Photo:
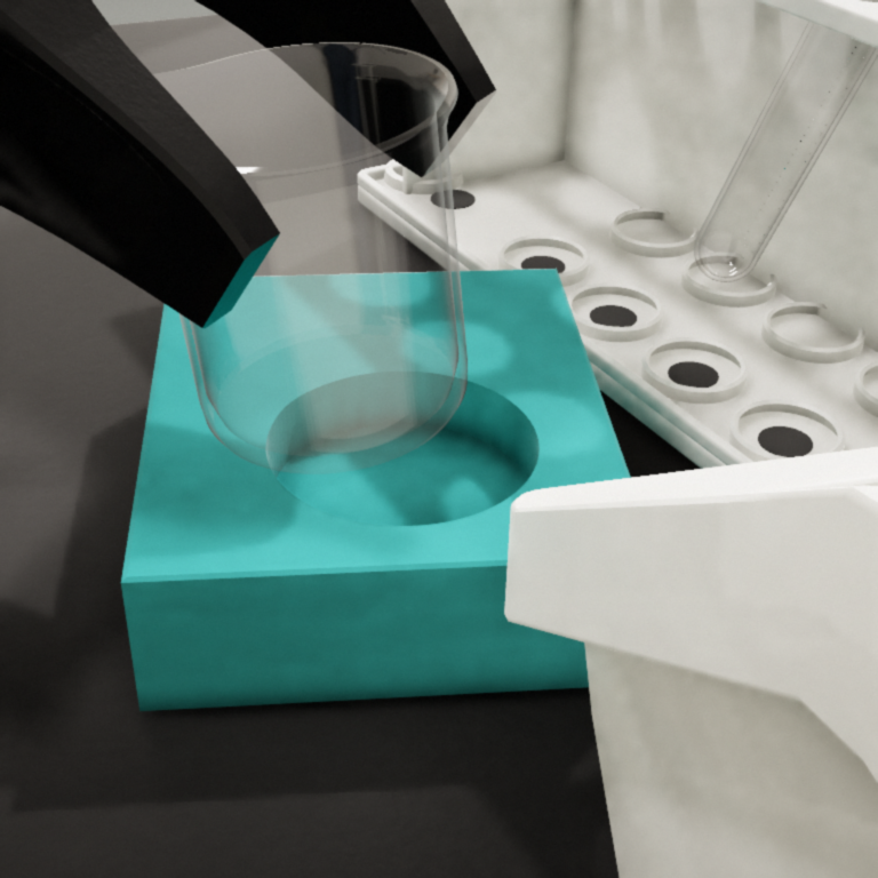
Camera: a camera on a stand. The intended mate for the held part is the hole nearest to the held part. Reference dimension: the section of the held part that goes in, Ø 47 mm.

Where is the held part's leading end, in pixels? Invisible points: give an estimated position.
(337, 399)

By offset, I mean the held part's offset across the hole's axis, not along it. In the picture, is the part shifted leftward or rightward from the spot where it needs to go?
It's shifted leftward.

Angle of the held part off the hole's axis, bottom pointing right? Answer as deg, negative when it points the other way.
6.1

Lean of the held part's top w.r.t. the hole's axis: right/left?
Left

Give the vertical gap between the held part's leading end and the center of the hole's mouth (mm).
5.5

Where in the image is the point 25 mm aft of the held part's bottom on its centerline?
(317, 274)

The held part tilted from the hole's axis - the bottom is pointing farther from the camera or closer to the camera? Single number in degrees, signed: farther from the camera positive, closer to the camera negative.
1.0

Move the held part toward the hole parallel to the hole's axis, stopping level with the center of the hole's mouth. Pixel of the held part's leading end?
(338, 424)

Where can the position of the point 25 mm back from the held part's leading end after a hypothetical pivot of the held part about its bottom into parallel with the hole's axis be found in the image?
(333, 272)

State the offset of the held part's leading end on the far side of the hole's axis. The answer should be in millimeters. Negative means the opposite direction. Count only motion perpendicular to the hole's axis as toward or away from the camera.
5.6

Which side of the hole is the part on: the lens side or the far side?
the far side

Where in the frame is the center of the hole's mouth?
(402, 441)
